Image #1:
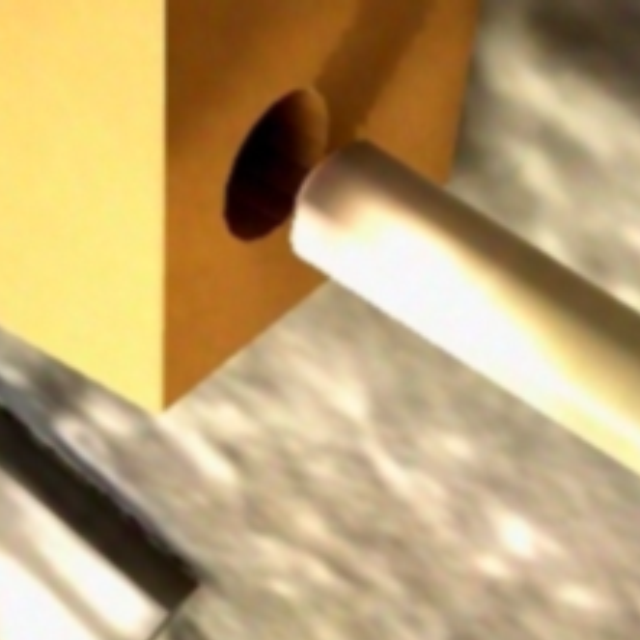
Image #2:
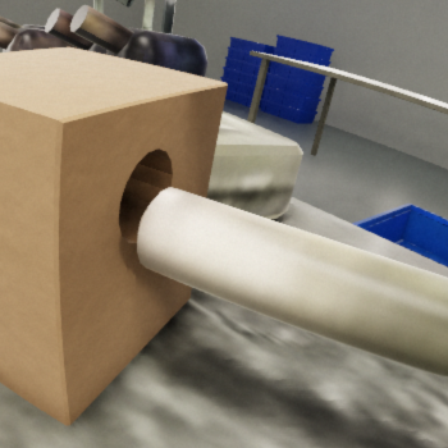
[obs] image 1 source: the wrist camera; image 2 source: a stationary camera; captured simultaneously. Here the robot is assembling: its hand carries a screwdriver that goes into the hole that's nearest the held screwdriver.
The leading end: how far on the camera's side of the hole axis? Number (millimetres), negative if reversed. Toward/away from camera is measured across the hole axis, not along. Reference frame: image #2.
0.9
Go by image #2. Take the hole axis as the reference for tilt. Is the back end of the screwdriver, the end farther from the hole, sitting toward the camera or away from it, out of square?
Toward the camera
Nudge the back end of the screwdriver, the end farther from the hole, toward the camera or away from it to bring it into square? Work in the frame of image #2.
Away from it
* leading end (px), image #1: [319, 189]
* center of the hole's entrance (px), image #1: [277, 166]
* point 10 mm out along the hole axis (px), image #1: [362, 213]
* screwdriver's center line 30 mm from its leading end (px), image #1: [561, 343]
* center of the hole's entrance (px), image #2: [147, 196]
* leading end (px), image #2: [151, 224]
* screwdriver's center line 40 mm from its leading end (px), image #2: [389, 309]
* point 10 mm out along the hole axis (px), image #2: [198, 215]
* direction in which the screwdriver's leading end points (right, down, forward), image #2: [-0.92, -0.30, 0.24]
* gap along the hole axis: 3.0 mm
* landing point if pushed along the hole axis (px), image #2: [136, 218]
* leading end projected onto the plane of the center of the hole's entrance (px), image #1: [294, 175]
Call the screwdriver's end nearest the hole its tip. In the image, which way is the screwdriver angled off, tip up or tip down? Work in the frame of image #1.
Tip up
